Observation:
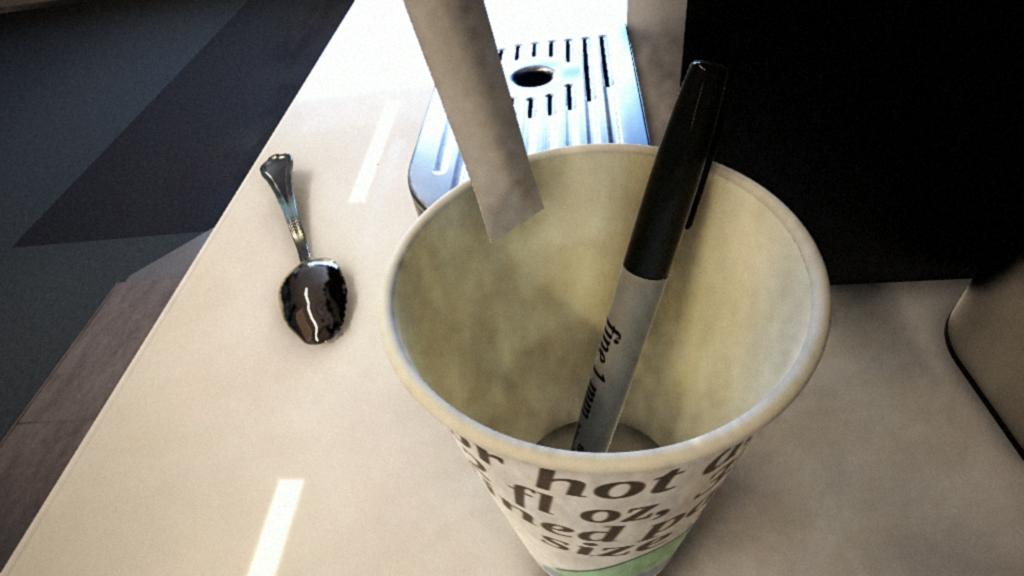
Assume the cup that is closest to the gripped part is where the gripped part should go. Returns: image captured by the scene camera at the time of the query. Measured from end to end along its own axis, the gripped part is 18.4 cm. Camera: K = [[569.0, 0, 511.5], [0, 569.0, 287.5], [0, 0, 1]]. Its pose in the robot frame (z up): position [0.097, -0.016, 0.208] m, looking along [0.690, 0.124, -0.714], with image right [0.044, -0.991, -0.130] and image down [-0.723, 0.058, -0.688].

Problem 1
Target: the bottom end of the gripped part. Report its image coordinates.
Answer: (517, 225)

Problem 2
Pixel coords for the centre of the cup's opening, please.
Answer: (592, 262)

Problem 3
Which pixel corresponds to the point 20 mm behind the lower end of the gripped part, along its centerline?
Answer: (493, 148)

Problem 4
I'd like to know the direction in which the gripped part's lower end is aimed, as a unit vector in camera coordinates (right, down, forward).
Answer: [0.25, 0.67, 0.69]

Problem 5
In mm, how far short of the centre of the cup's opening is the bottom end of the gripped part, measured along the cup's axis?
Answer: 0.9 mm

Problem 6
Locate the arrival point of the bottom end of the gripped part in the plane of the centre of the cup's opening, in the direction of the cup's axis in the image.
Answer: (518, 228)

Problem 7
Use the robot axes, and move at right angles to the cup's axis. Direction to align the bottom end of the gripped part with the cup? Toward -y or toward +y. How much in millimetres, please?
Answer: 15.7 mm -y

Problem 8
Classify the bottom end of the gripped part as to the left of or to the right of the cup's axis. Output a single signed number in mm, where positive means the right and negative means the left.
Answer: -14.9

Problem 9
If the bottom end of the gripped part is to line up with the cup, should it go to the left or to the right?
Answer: right

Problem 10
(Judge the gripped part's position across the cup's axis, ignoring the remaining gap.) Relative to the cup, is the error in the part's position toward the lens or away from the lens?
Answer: Away from the lens

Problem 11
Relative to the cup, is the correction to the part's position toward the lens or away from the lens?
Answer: Toward the lens

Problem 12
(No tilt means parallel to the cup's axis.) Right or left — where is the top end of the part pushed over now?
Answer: It is pushed over to the left.

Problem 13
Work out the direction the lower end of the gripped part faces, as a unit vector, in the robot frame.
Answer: [0.00, -0.12, -0.99]

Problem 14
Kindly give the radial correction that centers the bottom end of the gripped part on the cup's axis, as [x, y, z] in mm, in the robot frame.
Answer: [-12.4, -15.7, 0.0]
